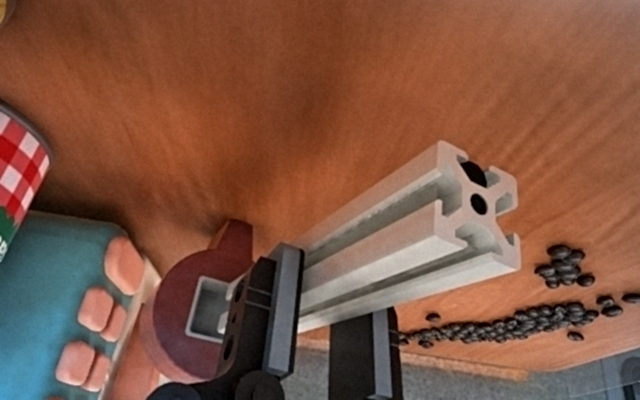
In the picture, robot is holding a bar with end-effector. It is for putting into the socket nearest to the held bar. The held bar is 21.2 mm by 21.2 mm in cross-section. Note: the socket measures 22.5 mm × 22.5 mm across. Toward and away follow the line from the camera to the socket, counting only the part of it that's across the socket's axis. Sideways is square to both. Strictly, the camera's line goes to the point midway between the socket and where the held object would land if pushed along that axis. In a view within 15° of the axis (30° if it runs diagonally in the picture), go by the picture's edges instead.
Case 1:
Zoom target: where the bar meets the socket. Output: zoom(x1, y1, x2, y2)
zoom(140, 210, 330, 400)
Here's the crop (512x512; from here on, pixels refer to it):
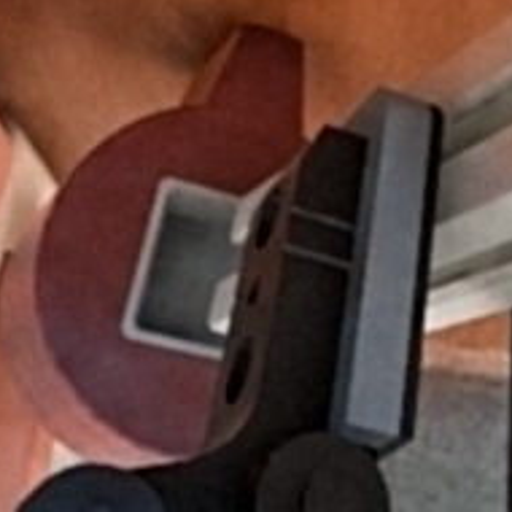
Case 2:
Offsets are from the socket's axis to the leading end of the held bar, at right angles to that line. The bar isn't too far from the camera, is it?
Yes, it is.
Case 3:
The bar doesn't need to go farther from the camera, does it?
No, it doesn't.
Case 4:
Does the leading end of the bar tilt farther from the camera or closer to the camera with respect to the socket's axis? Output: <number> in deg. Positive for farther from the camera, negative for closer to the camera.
+1.4
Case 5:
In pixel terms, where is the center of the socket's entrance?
[219, 273]
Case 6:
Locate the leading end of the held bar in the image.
[287, 277]
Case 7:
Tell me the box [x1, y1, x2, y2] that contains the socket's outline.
[131, 186, 299, 361]
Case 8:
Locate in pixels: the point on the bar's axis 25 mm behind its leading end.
[346, 249]
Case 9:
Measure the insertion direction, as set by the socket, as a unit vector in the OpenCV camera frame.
[-0.48, 0.38, 0.79]
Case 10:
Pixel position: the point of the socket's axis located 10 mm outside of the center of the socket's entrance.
[239, 261]
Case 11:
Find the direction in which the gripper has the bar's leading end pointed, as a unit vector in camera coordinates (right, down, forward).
[-0.47, 0.36, 0.81]
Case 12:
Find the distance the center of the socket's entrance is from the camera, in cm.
20.6 cm
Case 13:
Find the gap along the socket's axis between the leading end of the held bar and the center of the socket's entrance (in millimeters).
5
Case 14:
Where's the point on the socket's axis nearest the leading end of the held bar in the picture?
[228, 267]
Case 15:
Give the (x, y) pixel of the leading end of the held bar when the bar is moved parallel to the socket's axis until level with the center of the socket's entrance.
[277, 282]
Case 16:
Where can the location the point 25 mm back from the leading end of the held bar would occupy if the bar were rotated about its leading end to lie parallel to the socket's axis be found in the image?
[349, 245]
